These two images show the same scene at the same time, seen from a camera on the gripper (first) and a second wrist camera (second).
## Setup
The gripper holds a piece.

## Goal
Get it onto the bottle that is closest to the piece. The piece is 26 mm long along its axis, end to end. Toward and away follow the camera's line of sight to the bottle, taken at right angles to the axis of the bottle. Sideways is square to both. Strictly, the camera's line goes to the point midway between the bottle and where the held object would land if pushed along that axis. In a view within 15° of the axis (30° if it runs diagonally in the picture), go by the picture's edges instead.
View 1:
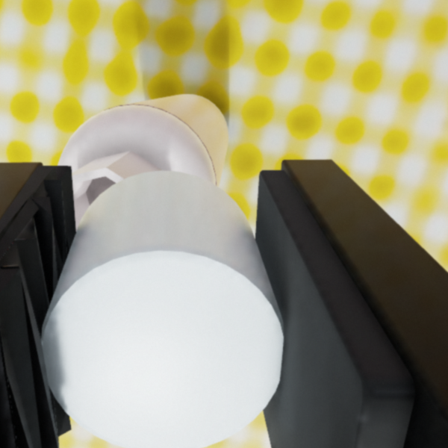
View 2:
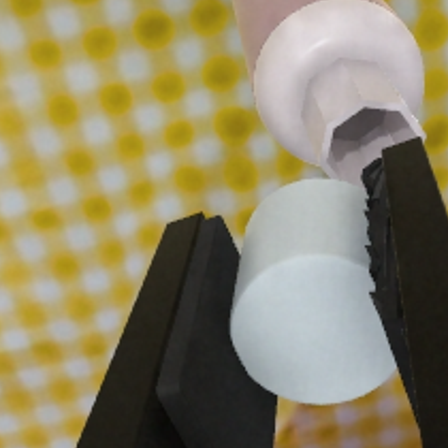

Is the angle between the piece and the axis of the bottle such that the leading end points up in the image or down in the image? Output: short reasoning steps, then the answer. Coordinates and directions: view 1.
Leading end at x=164, y=259
20 mm back along its center line: x=164, y=333
If it were straight, that would be at x=139, y=313
The difference has a component of 19.6 px down in the image
At about 8.23 px/mm, that's 19.6 / 8.23 = 2.4 mm
Its back end leans asin(2.4 / 20) = 7° that way, so its leading end points up in the image
So: Up
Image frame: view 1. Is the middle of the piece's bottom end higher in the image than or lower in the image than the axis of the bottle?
Higher
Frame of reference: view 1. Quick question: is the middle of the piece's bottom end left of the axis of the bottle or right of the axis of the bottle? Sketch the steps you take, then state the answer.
Leading end at x=164, y=259, bottle at x=99, y=225
Gap along the axis ≈ 22.2 mm
Pushed straight on, it lands at x=182, y=221
Its miss has a component of 82.6 px right
Scale that way ≈ 5.53 px/mm
Offset = 82.6 / 5.53 = 14.9 mm
So: Right
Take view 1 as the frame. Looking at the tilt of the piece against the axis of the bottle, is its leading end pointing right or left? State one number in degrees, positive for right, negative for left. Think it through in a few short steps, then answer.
Leading end at x=164, y=259
20 mm back along its center line: x=164, y=333
If it were straight, that would be at x=139, y=313
The difference has a component of 23.9 px right
At about 8.89 px/mm, that's 23.9 / 8.89 = 2.7 mm
Its back end leans asin(2.7 / 20) = 8° that way, so its leading end points left
So: -8
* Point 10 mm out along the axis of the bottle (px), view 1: x=85, y=241
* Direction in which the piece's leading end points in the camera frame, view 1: [-0.02, -0.48, 0.88]
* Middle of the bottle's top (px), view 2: x=372, y=149
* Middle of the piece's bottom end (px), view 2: x=320, y=247
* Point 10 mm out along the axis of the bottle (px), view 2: x=384, y=173
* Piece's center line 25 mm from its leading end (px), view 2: x=319, y=331
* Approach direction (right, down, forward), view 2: [-0.13, -0.51, 0.85]
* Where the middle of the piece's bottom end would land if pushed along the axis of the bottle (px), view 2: x=301, y=185
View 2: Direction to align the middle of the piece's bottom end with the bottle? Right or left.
Right
